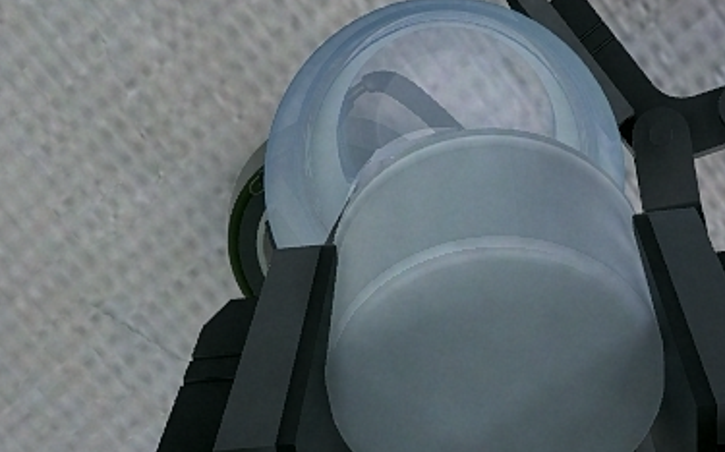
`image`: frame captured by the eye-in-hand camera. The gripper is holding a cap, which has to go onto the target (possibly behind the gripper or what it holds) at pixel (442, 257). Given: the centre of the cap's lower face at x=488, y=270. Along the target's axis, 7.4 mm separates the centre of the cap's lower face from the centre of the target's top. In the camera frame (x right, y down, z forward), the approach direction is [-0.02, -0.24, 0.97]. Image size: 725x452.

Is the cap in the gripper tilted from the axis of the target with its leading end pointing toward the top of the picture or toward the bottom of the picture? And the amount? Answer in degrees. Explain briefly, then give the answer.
Leading end at x=488, y=270
20 mm back along its center line: x=495, y=382
If it were straight, that would be at x=495, y=315
The difference has a component of 70.1 px toward the bottom of the picture
At about 10.33 px/mm, that's 70.1 / 10.33 = 6.8 mm
Its rear end leans asin(6.8 / 20) = 20° that way, so its leading end points toward the top of the picture
Answer: 20 degrees up
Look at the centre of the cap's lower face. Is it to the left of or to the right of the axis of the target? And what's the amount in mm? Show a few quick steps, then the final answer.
Leading end at x=488, y=270, target at x=442, y=257
Gap along the axis ≈ 7.4 mm
Pushed straight on, it lands at x=486, y=257
Its miss has a component of 44.2 px to the right
Scale that way ≈ 8.68 px/mm
Offset = 44.2 / 8.68 = 5.1 mm
Answer: 5.1 mm right
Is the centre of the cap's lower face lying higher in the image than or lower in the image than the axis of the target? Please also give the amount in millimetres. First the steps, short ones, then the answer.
Leading end at x=488, y=270, target at x=442, y=257
Gap along the axis ≈ 7.4 mm
Pushed straight on, it lands at x=486, y=257
Its miss has a component of 0.4 px toward the bottom of the picture
Scale that way ≈ 8.51 px/mm
Offset = 0.4 / 8.51 = 0.0 mm
Answer: 0.0 mm
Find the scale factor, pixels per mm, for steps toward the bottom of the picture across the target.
8.5
